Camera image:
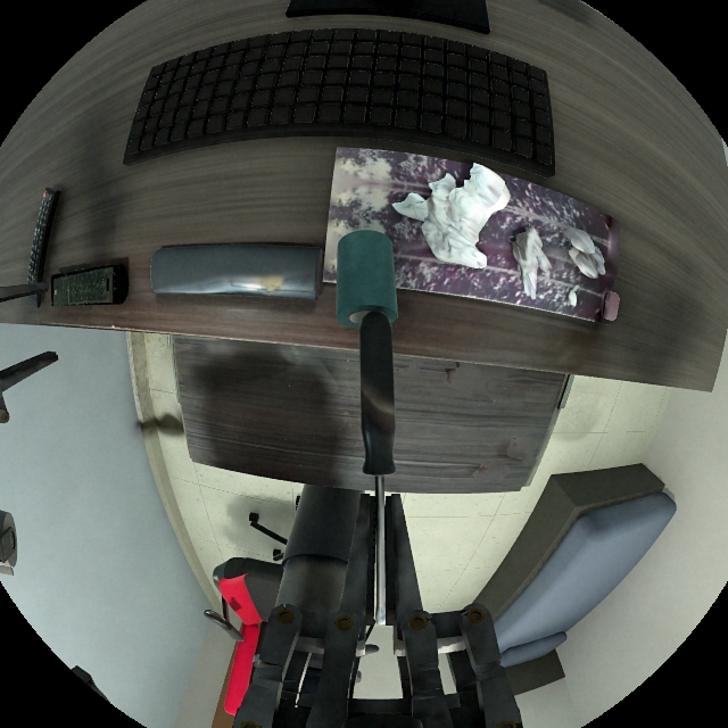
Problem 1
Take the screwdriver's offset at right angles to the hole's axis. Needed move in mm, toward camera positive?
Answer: -8.3 mm
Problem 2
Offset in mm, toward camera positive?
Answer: 8.3 mm
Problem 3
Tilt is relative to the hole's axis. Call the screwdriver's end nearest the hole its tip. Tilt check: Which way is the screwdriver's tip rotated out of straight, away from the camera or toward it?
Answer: The tip is rotated 2° toward the camera.
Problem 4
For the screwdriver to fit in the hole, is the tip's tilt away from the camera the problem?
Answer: No
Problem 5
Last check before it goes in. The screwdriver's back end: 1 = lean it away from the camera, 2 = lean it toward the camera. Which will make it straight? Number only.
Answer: 2
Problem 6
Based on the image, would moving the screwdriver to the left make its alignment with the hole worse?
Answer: No
